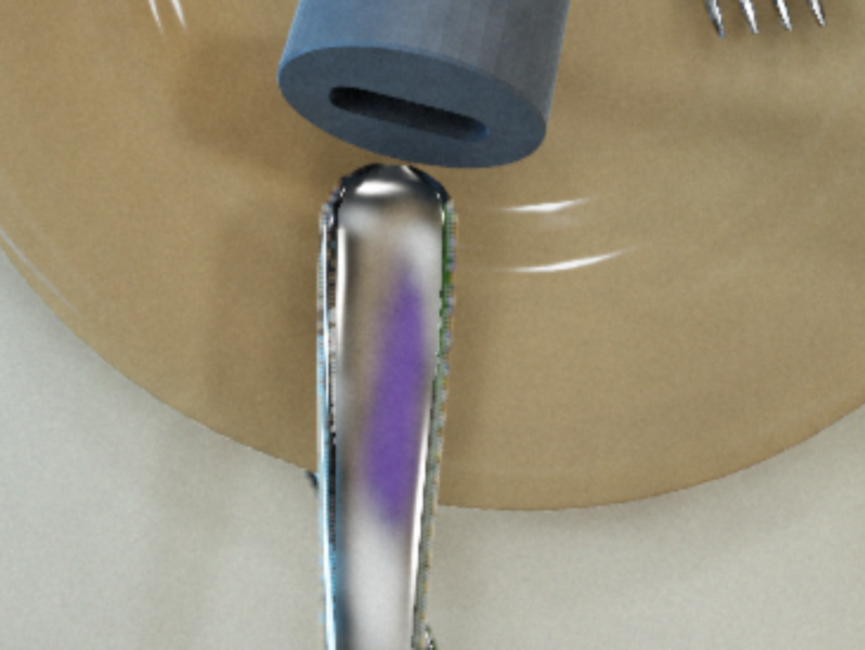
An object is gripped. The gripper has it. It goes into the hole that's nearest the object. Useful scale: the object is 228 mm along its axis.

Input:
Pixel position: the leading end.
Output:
(391, 167)
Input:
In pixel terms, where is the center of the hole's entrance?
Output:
(408, 114)
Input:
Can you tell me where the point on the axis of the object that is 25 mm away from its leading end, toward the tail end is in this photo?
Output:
(384, 348)
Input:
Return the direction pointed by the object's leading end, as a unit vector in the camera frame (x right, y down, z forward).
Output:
[0.04, -0.95, 0.31]
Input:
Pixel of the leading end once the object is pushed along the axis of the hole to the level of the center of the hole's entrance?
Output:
(401, 129)
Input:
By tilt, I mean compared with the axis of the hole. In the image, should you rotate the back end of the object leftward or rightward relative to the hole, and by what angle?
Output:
Leftward, 11.1°
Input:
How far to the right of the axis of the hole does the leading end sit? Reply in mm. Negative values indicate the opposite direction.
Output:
0
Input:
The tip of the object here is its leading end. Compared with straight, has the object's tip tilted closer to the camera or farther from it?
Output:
Closer to the camera.
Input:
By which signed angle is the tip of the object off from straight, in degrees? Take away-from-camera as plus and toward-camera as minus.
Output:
-3.0°
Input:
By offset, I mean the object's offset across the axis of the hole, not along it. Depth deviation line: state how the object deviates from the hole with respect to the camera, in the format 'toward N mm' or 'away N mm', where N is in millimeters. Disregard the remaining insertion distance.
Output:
away 6 mm
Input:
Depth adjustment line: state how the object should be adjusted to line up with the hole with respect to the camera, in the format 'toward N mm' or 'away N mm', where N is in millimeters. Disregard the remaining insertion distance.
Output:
toward 6 mm
